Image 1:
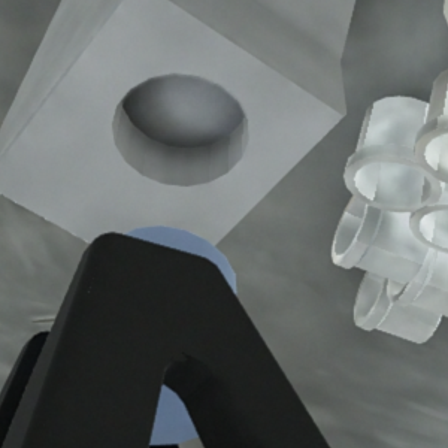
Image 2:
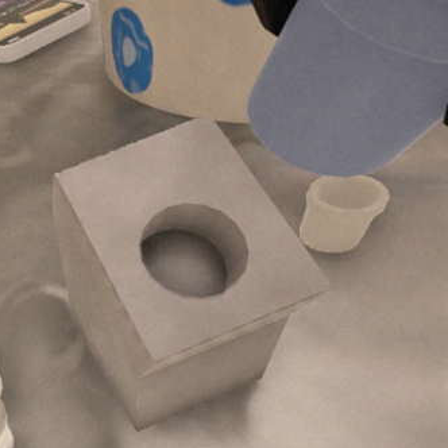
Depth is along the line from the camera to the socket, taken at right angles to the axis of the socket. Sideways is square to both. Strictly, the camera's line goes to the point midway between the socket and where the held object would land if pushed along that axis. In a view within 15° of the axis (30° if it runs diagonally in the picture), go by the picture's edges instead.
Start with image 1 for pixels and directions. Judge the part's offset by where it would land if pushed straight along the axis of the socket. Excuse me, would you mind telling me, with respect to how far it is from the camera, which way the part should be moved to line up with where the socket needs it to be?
Farther from the camera
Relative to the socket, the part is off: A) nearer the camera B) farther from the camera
A
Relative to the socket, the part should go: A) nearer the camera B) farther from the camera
B
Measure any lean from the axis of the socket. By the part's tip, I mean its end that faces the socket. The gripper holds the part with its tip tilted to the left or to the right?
The tip is tilted to the right.
